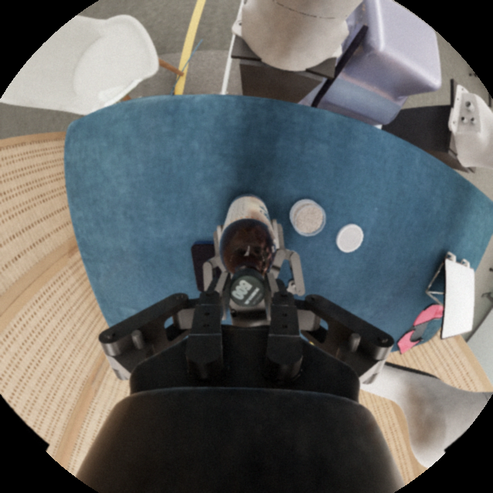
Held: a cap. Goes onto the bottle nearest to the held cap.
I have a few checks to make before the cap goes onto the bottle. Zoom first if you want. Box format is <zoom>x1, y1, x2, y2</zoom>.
<zoom>200, 220, 300, 320</zoom>
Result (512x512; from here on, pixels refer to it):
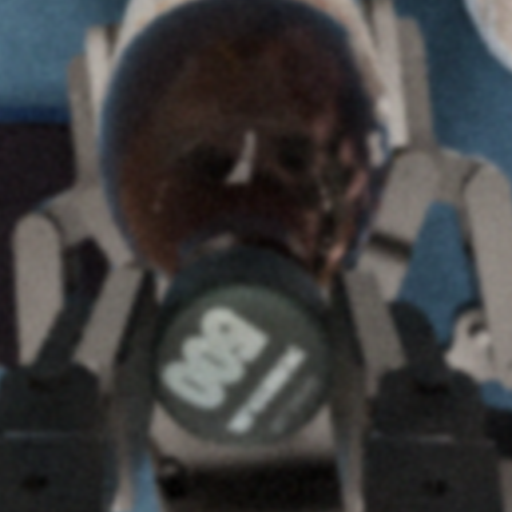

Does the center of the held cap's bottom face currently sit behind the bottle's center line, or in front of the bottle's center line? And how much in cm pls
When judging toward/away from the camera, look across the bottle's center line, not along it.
In front, 0.1 cm

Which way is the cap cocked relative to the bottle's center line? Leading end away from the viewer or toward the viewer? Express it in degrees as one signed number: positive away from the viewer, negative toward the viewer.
+13.9

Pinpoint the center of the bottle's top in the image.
(243, 292)

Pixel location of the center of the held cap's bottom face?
(243, 327)

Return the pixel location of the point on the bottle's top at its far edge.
(242, 347)

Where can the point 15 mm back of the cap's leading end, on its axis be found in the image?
(241, 368)

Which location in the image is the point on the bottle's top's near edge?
(243, 232)

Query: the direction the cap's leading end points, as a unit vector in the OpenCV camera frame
[0.02, -0.23, 0.97]

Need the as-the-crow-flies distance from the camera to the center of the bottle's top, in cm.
17.4 cm

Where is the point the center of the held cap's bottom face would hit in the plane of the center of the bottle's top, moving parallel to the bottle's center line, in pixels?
(243, 289)
